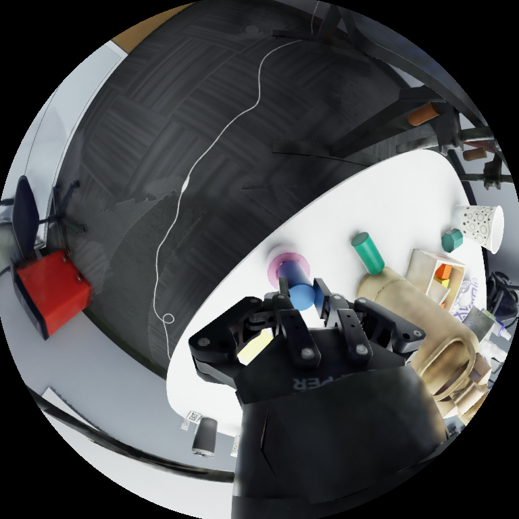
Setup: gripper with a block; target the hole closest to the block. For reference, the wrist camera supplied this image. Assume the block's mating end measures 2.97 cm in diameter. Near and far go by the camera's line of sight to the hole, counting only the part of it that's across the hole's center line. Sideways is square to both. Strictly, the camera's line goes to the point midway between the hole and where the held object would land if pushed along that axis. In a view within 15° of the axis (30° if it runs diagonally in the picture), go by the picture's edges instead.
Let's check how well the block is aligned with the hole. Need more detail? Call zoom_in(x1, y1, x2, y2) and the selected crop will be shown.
zoom_in(240, 220, 340, 320)
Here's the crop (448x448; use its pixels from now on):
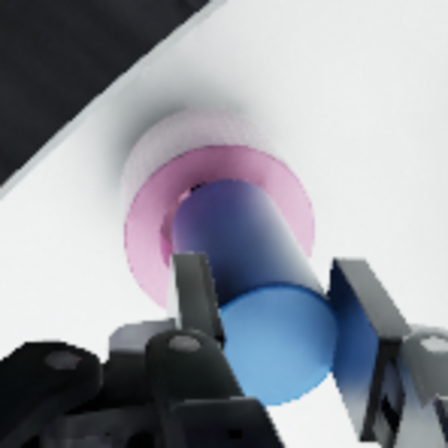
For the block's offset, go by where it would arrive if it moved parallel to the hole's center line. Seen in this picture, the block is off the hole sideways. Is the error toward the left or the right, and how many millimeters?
Toward the right, 2.1 mm
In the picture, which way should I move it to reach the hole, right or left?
left
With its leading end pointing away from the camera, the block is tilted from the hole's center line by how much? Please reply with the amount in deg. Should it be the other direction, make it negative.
-1
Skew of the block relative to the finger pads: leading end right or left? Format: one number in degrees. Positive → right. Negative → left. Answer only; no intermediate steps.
-3
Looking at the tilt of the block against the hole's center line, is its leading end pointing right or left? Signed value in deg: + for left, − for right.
0
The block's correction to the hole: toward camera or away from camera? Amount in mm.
Away from camera, 3.5 mm.
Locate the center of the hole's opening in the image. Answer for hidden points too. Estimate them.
(221, 238)
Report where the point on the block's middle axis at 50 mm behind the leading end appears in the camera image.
(260, 322)
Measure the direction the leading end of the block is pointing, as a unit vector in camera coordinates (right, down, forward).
[0.01, -0.33, 0.94]
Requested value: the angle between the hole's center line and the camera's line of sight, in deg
24 degrees
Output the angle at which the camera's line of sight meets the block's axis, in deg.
25 degrees
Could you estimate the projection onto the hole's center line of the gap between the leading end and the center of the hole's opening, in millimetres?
3.1 mm
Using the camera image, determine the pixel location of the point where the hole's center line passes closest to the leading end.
(222, 243)
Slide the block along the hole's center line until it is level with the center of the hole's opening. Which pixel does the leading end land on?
(224, 224)
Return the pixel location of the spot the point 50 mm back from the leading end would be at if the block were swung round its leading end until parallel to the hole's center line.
(257, 317)
